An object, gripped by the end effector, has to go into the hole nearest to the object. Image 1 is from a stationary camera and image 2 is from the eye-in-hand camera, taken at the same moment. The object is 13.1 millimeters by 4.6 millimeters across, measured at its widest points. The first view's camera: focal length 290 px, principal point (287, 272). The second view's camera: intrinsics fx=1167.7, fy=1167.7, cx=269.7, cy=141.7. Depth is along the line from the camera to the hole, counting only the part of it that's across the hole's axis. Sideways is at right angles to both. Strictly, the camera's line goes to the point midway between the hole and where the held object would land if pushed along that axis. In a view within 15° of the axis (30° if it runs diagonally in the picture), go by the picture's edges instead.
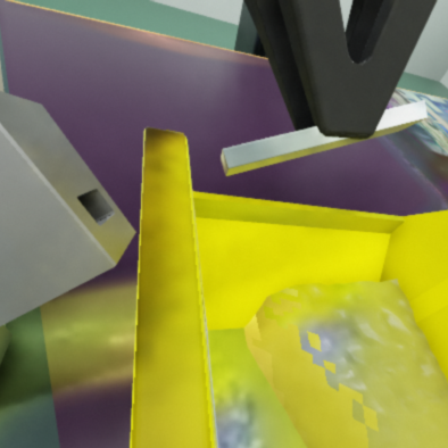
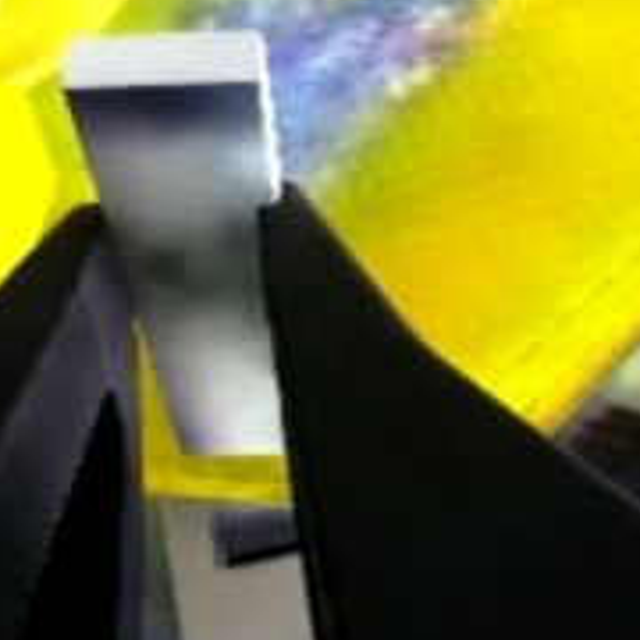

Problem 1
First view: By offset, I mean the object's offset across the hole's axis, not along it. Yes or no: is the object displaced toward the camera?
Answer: No
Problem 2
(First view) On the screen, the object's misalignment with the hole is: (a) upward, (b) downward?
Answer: (b) downward
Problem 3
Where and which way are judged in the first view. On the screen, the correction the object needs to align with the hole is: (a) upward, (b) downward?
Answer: (a) upward
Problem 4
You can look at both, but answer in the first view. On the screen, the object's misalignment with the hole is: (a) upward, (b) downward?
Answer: (b) downward
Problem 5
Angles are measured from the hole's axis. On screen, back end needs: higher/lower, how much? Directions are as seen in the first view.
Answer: Higher, 11.6°
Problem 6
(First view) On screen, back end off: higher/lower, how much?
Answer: Lower, 11.6°
